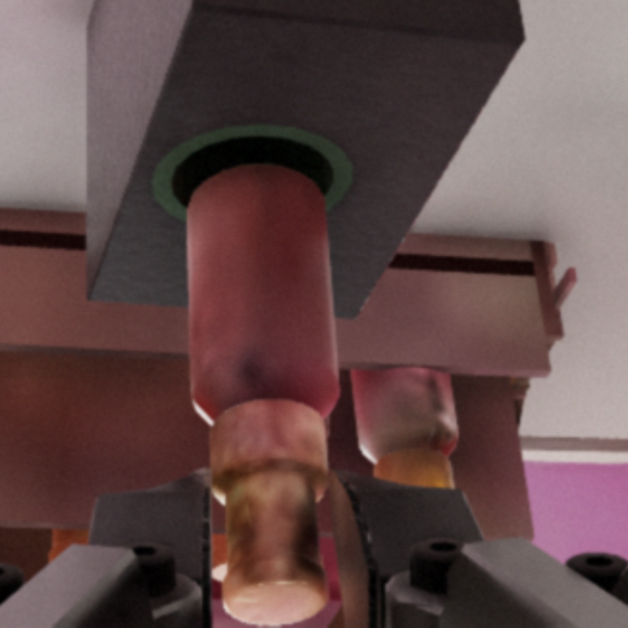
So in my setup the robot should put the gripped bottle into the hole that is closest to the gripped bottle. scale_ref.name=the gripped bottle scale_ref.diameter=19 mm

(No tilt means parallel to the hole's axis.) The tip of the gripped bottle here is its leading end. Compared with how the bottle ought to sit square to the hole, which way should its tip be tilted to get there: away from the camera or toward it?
Toward it

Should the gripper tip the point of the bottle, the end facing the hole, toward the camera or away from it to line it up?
Toward the camera

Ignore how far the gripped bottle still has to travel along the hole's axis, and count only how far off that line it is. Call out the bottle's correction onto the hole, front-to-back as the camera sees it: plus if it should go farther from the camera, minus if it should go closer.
-1.7 mm
